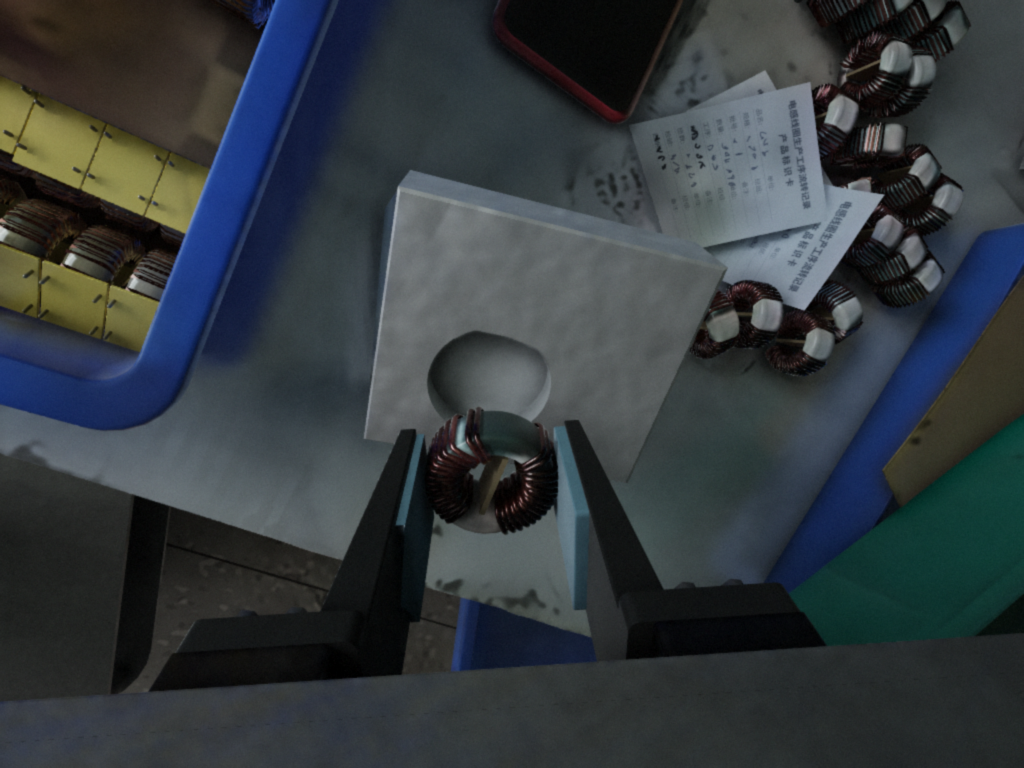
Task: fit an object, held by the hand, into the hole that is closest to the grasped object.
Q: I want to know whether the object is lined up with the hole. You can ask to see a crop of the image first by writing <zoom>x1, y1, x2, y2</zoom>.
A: <zoom>330, 270, 640, 580</zoom>
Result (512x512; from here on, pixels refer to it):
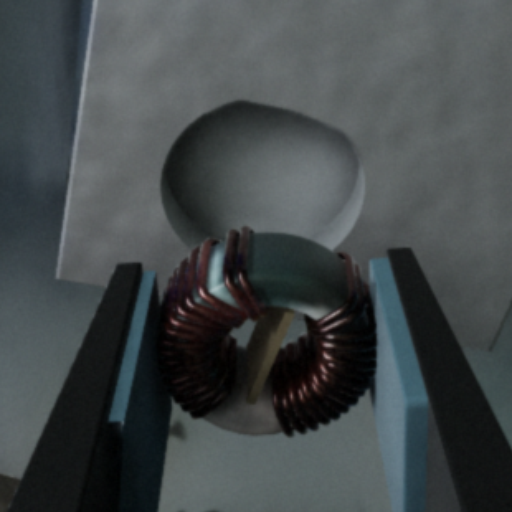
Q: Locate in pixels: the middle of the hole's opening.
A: (263, 191)
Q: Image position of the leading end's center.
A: (267, 301)
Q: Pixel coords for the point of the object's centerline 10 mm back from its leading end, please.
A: (268, 338)
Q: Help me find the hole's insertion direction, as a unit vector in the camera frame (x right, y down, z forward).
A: [-0.05, -0.51, 0.86]
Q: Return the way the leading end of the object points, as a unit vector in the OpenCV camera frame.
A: [-0.05, -0.52, 0.85]
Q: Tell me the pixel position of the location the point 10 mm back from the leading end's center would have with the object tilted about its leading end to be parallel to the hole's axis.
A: (267, 338)
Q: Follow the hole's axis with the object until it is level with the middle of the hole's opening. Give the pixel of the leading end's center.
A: (265, 213)
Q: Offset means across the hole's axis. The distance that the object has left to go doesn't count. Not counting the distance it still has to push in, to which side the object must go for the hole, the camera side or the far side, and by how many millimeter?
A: To the camera side, 5.4 mm.
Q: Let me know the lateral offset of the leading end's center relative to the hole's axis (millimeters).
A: 5.5
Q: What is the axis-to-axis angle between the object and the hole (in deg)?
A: 1
